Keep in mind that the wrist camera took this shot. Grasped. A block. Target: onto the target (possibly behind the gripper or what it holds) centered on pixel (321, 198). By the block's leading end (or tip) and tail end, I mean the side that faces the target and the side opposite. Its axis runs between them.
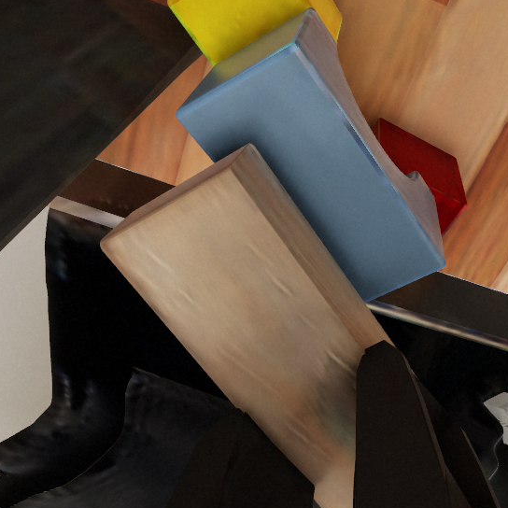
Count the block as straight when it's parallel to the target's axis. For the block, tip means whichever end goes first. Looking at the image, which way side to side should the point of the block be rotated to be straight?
Left
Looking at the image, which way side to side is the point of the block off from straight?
Right
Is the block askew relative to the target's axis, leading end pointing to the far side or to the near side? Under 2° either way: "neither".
far side
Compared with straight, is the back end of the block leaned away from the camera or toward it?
Toward the camera
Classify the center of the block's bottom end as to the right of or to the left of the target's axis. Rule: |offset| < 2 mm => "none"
right
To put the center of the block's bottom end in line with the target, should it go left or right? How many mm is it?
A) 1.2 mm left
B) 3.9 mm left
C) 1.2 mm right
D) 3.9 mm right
B
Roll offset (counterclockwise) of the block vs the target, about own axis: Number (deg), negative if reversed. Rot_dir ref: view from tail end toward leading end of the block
1.0
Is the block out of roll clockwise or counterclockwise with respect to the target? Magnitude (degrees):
counterclockwise, 1.0°
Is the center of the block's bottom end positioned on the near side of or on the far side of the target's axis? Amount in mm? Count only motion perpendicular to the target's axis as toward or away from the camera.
far side, 29.2 mm
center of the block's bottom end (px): (318, 343)
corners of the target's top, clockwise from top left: (168, 114), (295, 38), (450, 269), (340, 317)
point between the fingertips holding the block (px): (335, 416)
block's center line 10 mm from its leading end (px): (311, 376)
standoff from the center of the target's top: 12.4 mm
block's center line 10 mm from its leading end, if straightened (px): (314, 382)
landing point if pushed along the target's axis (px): (324, 303)
